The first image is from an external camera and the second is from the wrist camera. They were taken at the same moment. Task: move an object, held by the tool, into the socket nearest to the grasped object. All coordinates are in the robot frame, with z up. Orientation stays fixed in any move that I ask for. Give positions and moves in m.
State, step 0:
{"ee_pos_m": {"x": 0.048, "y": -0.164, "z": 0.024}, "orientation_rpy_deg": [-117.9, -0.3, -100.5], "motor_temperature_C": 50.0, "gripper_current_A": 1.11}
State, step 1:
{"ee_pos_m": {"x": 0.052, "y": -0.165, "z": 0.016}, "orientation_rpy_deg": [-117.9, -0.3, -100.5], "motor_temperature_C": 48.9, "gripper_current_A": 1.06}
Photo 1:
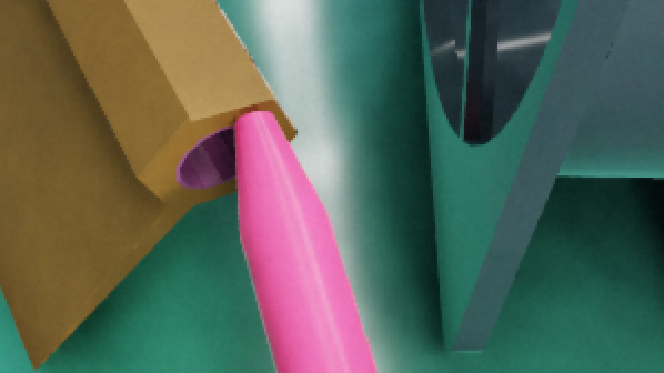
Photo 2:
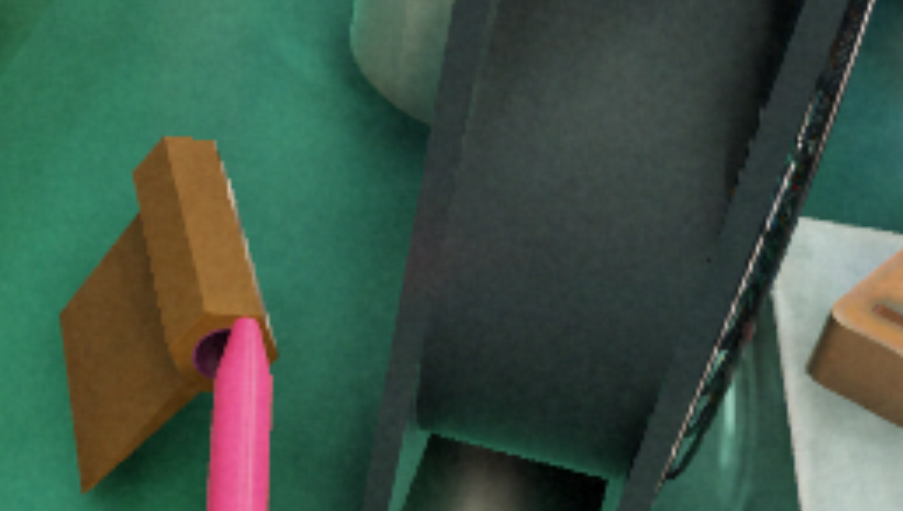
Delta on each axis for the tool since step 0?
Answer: {"x": 0.004, "y": -0.001, "z": -0.008}
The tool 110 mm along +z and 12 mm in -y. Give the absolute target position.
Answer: {"x": 0.052, "y": -0.177, "z": 0.126}
